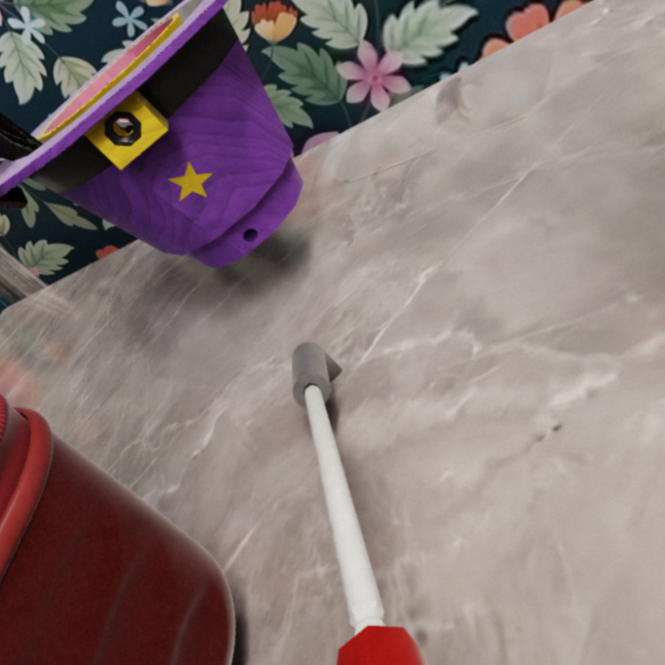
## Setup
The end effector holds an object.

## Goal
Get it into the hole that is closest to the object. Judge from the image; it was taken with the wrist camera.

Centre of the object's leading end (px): (311, 387)
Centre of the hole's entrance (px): (311, 391)
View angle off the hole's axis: 24 degrees
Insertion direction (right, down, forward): [-0.09, -0.16, 0.98]
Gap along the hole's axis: 2.0 mm
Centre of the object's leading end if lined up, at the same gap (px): (311, 393)
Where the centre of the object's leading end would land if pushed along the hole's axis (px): (310, 385)
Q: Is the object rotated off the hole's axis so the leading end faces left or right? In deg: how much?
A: Left, 3 degrees
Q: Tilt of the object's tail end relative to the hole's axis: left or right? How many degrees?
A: Right, 3 degrees
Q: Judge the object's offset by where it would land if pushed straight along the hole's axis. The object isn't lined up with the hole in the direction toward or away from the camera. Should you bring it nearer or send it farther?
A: Farther
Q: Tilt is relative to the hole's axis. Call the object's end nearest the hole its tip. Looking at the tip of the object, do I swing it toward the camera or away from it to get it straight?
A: Toward
